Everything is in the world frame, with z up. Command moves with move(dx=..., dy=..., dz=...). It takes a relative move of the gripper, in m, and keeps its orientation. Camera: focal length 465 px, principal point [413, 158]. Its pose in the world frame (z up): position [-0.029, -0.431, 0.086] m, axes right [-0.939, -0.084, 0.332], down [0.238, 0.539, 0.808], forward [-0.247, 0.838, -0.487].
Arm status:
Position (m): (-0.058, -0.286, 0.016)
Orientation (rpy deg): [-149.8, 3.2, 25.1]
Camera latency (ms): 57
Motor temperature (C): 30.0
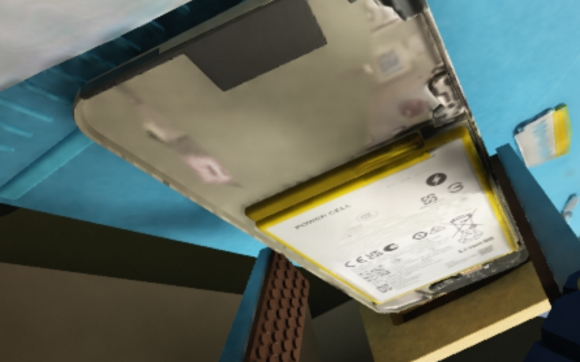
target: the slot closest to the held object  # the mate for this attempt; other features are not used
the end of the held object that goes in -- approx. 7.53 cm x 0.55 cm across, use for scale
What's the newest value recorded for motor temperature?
30.0 C
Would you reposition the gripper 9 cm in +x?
move(dx=0.090, dy=0.000, dz=0.000)
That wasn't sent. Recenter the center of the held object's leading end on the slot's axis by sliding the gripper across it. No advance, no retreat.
move(dx=0.000, dy=0.000, dz=0.000)
